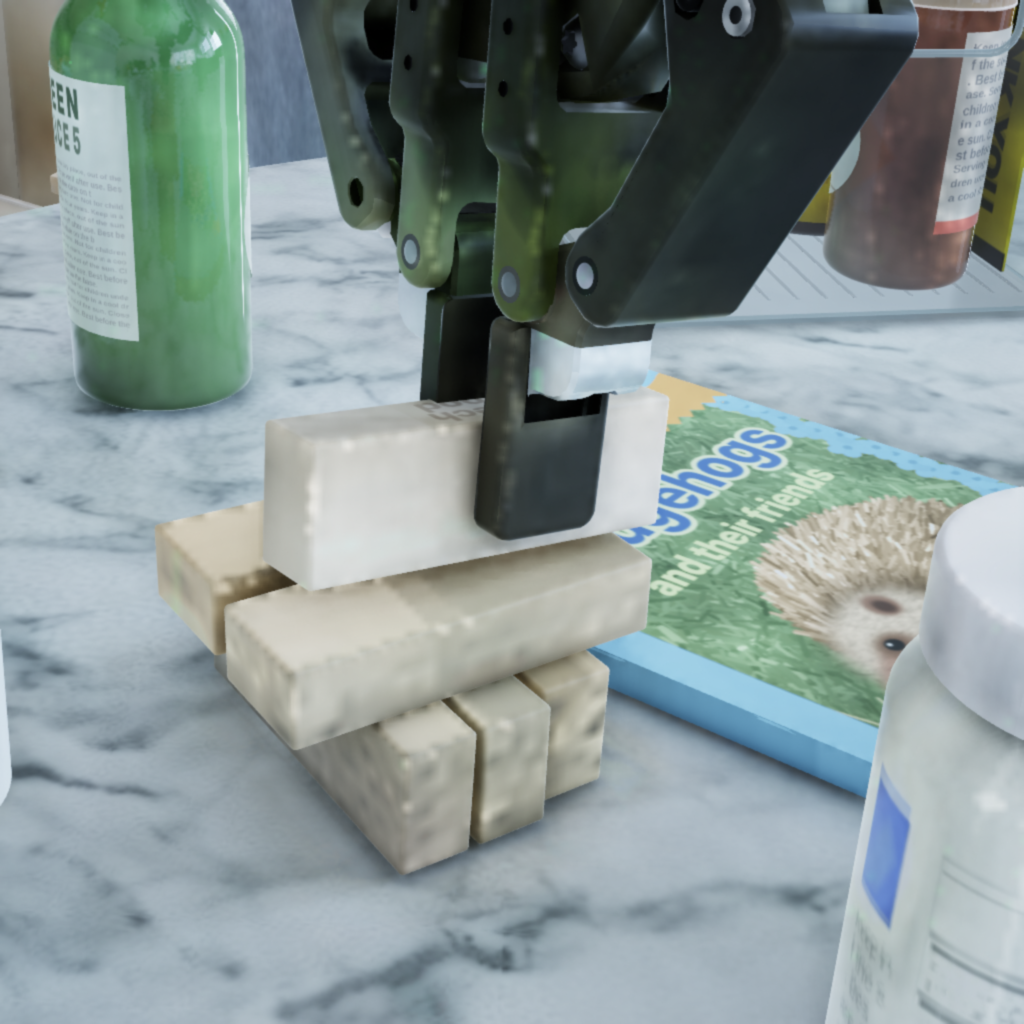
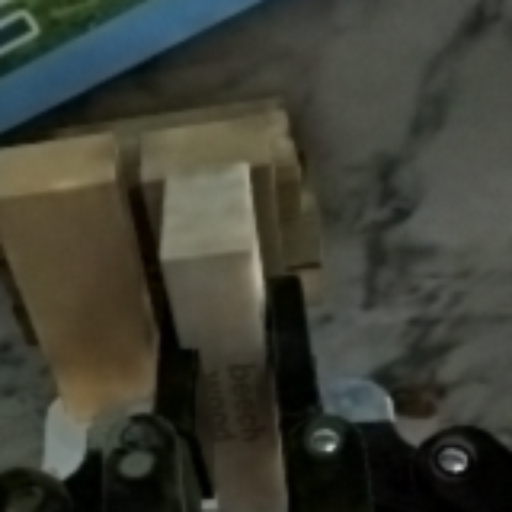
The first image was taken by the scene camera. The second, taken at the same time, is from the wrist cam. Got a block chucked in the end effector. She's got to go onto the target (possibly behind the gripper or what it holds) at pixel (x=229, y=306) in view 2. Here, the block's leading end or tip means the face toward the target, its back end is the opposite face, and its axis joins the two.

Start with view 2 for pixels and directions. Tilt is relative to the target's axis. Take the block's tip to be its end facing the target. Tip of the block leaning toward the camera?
No
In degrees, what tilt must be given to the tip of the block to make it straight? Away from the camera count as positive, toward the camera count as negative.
-5.8°
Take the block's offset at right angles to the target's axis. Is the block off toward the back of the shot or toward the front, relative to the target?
Toward the front
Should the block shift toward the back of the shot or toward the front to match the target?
Toward the back
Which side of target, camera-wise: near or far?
Near.
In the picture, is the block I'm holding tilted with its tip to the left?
No
